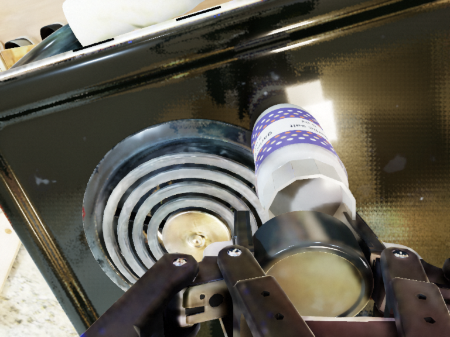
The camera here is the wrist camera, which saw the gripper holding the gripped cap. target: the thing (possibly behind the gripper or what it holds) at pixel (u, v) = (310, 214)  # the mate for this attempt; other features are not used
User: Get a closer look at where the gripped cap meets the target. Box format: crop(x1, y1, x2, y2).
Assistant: crop(170, 100, 390, 320)
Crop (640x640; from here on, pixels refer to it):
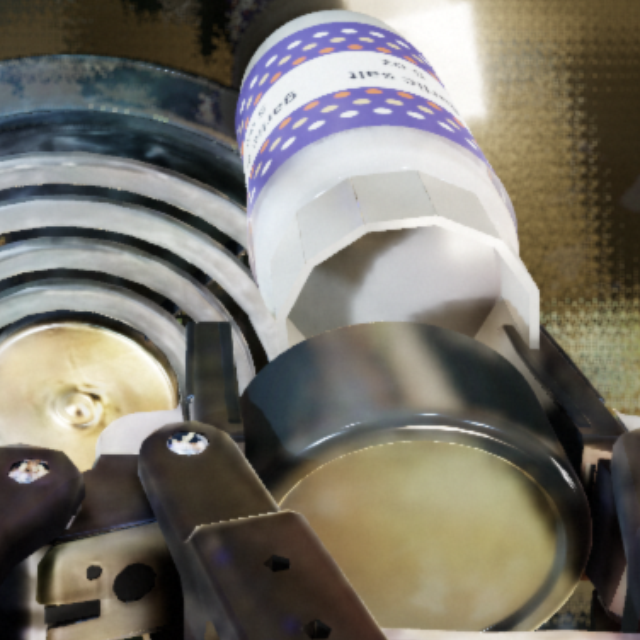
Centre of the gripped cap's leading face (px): [380, 443]
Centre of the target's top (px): [407, 334]
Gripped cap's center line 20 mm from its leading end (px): [408, 550]
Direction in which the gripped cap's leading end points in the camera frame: [0.02, -0.47, 0.88]
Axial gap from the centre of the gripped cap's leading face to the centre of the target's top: 11 mm
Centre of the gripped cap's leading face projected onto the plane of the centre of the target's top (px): [370, 399]
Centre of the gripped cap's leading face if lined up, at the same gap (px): [421, 375]
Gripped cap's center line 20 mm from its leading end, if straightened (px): [404, 543]
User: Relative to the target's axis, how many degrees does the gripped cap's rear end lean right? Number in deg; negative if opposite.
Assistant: 1
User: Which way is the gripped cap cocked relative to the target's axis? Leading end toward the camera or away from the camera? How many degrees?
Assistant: Toward, 4°
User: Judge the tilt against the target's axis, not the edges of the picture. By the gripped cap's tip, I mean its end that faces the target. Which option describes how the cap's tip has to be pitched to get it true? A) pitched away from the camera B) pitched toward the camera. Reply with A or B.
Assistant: A
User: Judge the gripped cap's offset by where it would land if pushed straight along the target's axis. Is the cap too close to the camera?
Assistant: No.
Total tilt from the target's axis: 4°
